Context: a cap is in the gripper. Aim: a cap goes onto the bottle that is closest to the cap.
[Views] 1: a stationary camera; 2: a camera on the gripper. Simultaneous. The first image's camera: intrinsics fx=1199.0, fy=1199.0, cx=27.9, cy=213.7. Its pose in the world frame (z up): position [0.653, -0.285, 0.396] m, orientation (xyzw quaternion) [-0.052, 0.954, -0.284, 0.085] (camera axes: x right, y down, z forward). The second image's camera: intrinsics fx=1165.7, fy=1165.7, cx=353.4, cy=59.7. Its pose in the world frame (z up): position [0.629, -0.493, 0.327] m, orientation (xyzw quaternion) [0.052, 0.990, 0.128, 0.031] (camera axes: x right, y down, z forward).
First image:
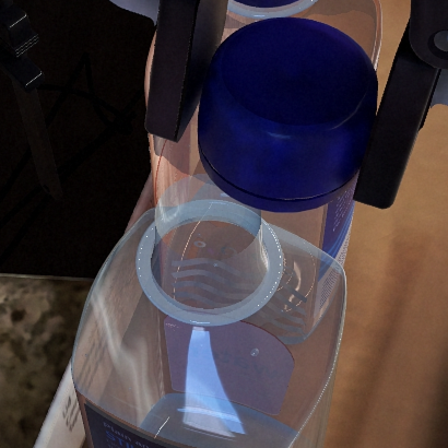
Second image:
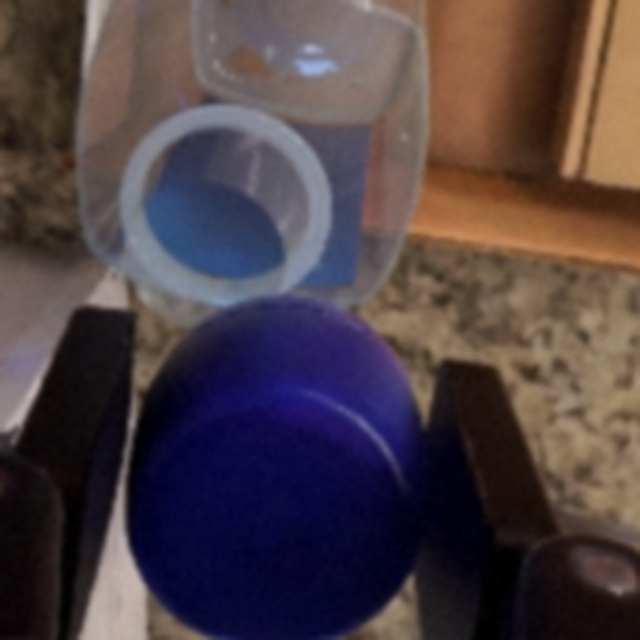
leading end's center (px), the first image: [278, 151]
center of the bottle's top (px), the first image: [207, 215]
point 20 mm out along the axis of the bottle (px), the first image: [206, 161]
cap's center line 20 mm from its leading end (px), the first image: [292, 78]
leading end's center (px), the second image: [282, 416]
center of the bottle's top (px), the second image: [204, 257]
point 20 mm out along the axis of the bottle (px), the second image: [176, 325]
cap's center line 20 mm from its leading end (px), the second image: [276, 516]
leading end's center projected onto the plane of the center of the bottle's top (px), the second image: [307, 289]
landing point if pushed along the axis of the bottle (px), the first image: [272, 242]

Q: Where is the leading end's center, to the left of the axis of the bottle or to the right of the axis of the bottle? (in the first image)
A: right

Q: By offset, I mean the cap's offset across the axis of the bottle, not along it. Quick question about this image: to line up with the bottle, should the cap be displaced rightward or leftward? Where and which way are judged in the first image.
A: It should be displaced leftward.

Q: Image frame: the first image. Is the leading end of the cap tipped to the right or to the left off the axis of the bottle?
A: left

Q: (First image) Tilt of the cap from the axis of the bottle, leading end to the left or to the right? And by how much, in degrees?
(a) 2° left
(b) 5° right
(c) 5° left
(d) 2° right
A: c

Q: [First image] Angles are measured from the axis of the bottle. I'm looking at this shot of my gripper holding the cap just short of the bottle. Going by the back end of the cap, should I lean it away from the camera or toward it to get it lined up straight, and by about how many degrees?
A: Toward the camera, 4°

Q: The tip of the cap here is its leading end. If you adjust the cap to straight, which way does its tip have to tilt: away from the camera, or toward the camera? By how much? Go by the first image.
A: Away from the camera, 4 degrees

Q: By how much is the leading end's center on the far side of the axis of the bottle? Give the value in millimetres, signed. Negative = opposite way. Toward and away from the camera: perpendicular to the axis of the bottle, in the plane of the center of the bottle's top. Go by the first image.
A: -6

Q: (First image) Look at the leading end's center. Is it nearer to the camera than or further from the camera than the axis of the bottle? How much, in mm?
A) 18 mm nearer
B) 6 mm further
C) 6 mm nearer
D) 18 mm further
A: C

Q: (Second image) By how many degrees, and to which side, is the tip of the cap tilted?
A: 3° to the left
